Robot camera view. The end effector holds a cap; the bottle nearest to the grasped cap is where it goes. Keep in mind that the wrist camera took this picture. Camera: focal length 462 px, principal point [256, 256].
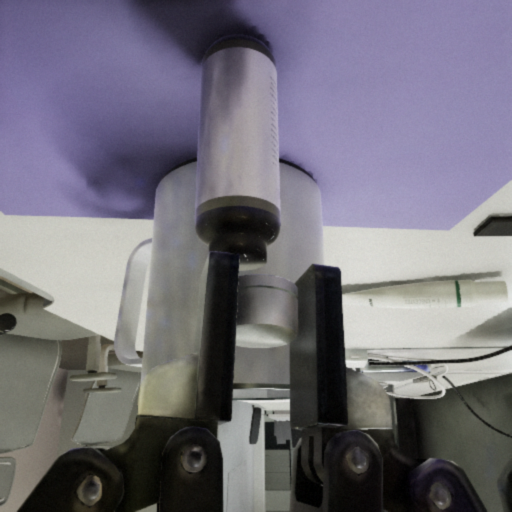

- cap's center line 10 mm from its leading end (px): [258, 324]
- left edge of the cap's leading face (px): [219, 289]
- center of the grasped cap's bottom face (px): [258, 290]

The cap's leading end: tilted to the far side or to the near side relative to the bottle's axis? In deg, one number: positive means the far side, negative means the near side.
7

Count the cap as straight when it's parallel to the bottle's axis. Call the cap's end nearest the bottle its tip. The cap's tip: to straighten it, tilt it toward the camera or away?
Toward, by 7°.
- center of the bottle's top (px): [237, 261]

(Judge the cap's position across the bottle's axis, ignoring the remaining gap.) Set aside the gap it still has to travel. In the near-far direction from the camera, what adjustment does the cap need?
Move it nearer the camera.

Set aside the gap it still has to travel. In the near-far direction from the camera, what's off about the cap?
It's too far from the camera.
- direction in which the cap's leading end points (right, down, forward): [0.01, -0.89, 0.46]
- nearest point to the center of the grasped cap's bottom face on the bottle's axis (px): [237, 286]
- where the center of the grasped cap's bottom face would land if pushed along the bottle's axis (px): [258, 265]
